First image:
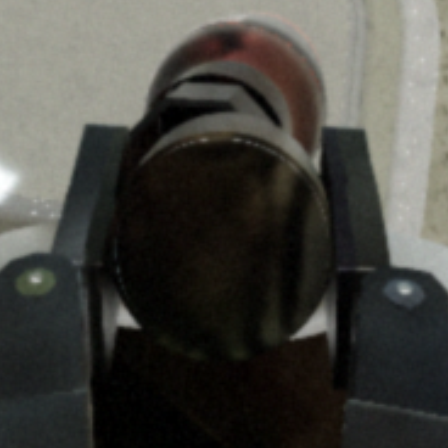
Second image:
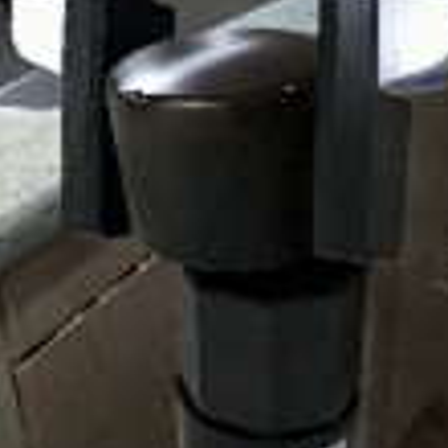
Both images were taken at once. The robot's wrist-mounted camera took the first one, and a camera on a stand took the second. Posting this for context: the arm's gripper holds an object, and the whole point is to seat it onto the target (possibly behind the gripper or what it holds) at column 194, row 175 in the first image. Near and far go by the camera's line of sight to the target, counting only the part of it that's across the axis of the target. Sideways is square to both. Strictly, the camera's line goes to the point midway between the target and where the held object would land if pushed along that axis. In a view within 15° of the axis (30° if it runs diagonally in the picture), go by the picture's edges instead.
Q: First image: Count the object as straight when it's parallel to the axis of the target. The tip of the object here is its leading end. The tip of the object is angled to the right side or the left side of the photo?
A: It is angled to the left side.
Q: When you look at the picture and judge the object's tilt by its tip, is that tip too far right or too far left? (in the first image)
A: The tip is too far left.
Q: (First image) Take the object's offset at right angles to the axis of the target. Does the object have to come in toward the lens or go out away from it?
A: in
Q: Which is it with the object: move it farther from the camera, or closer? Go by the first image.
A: Move it closer to the camera, 1.9 mm.
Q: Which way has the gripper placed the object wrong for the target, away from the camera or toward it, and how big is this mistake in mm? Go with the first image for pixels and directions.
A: Away from the camera, 1.9 mm.
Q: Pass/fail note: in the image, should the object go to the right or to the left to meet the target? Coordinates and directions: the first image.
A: To the left
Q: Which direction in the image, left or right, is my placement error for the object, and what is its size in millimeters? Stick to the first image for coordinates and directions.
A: Right, 8.1 mm
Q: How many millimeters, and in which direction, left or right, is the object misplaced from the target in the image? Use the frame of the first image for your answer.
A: 8.1 mm, right
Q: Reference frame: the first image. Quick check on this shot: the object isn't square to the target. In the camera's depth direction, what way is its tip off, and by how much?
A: Away from the camera, 4°
